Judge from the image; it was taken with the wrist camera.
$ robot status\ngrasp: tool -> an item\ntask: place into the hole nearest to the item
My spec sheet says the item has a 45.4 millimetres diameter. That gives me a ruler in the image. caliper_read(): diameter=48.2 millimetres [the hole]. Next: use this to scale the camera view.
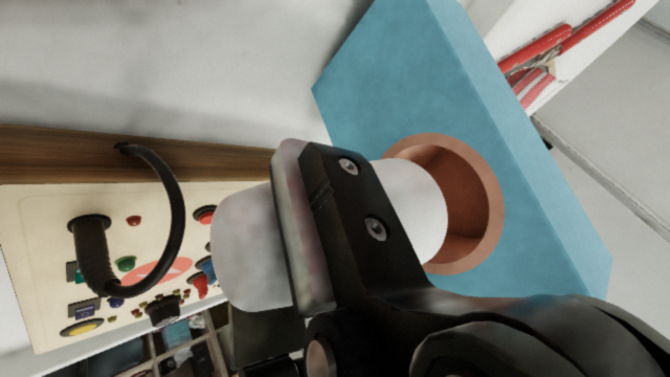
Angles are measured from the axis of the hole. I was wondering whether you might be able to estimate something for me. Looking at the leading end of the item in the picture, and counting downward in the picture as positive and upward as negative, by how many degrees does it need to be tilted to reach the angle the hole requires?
-2°
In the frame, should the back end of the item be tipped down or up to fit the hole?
down
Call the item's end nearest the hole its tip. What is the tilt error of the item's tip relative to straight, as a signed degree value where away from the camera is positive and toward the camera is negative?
+3°
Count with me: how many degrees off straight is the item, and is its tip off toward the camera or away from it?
3 degrees, away from the camera.
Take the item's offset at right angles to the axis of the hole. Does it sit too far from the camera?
Yes.
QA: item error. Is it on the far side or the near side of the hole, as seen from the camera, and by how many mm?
Far side, 10.3 mm
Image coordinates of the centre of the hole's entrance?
[423, 204]
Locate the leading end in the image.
[394, 212]
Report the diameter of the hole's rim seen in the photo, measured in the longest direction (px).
123 px
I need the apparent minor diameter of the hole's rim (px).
107 px
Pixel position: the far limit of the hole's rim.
[380, 218]
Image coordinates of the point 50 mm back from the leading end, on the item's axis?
[293, 238]
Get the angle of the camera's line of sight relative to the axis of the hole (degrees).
32°
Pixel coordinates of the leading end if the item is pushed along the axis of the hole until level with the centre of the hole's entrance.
[402, 209]
